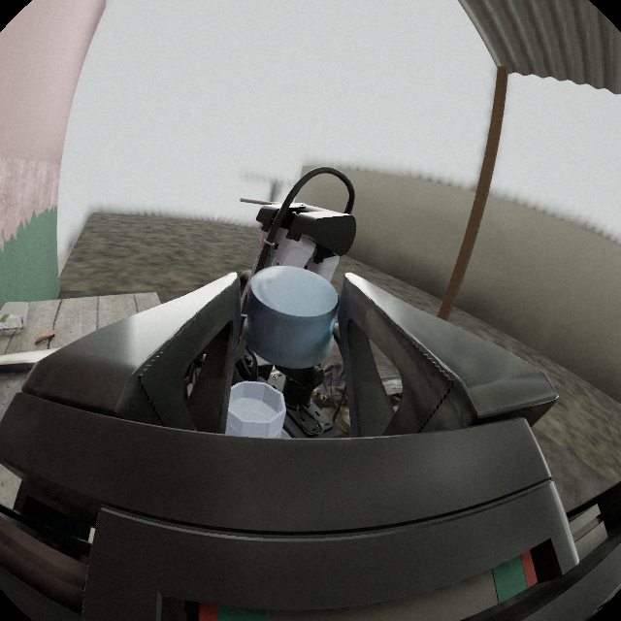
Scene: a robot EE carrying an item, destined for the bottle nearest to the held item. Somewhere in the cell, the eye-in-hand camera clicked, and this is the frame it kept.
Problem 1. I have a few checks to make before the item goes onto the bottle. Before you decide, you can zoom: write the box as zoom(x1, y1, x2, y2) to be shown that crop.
zoom(150, 240, 390, 480)
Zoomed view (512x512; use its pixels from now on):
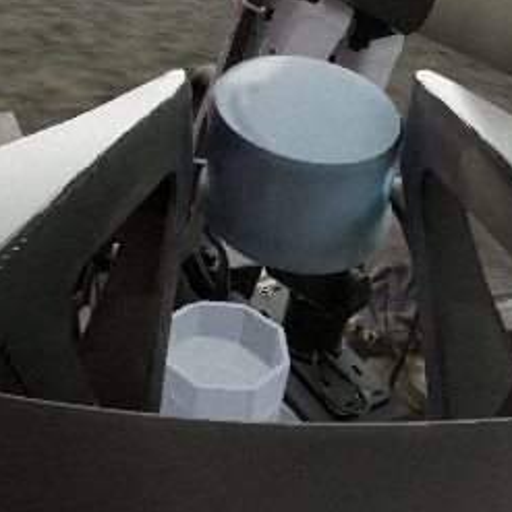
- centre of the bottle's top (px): [224, 342]
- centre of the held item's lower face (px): [295, 200]
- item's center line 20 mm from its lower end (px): [315, 108]
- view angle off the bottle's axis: 49°
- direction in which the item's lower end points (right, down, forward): [-0.20, 0.77, 0.60]
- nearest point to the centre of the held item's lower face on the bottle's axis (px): [248, 191]
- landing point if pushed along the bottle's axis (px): [264, 349]
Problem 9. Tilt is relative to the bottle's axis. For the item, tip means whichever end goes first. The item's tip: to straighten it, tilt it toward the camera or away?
Toward, by 15°.
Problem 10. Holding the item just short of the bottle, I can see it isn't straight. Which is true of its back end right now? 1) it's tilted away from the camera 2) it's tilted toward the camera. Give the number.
2
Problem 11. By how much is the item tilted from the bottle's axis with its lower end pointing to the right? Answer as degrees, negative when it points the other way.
0
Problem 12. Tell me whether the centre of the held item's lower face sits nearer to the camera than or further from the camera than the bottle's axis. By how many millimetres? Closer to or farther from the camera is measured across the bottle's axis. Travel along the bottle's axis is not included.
nearer, 0.2 mm
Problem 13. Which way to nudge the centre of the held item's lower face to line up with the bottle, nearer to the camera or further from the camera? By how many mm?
further, 0.2 mm
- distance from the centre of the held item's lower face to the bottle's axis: 8.3 mm
